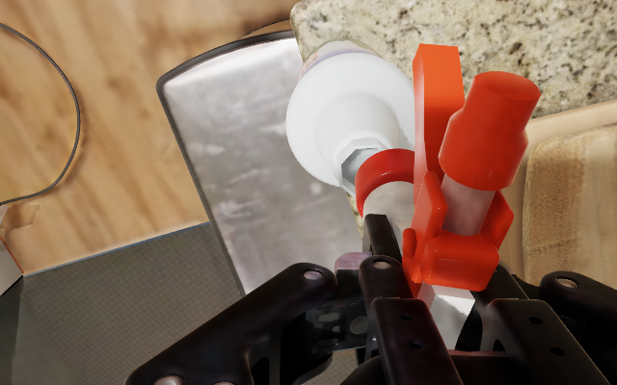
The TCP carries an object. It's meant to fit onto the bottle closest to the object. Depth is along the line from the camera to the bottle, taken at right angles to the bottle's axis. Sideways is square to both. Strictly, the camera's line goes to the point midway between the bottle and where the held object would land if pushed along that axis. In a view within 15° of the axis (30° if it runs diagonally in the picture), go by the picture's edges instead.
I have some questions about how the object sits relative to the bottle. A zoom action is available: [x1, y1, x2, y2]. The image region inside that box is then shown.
[290, 70, 520, 300]
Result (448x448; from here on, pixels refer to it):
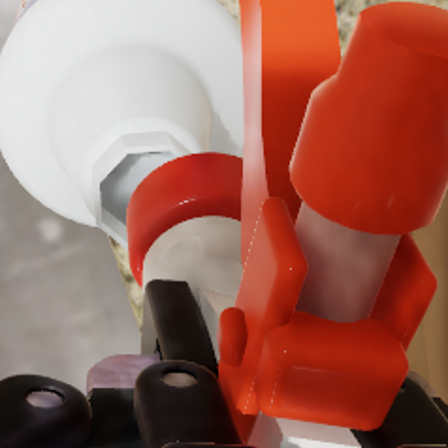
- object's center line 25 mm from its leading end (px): (216, 292)
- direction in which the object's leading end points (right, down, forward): [0.04, -0.61, 0.79]

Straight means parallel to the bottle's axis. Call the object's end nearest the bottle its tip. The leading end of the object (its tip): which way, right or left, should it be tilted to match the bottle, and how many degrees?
Left, 6°
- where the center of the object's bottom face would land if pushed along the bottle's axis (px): (194, 195)
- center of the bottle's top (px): (150, 199)
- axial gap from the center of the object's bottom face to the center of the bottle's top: 13.3 mm

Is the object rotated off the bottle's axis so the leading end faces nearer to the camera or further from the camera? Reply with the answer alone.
nearer

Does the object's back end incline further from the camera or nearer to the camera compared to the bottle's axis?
further
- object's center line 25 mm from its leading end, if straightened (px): (221, 264)
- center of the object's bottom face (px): (202, 216)
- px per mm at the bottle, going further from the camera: 4.0
